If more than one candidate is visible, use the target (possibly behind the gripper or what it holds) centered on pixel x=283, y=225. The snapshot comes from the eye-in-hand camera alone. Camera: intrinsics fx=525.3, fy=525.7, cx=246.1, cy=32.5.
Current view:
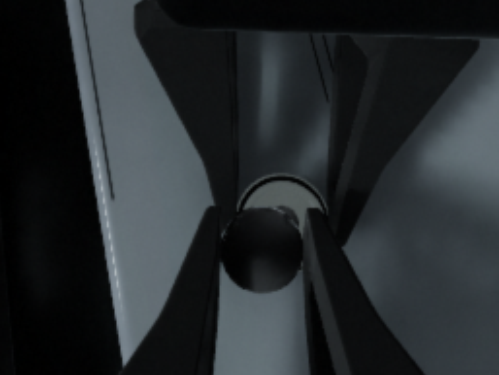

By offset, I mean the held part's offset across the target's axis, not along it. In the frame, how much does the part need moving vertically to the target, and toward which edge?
1.9 mm, toward the top edge
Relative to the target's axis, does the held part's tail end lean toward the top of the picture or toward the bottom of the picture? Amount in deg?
Can't tell exactly from this view: probably between 5° up and 35° down. A closer look or another angle would help.
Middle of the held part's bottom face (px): x=261, y=247
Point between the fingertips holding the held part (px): x=262, y=221
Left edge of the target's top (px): x=240, y=225
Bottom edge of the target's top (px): x=284, y=272
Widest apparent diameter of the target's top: 91 px
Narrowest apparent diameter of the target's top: 85 px
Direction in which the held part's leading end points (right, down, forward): [-0.01, 0.11, 0.99]
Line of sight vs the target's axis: 8°
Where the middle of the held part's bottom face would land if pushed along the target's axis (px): x=258, y=232
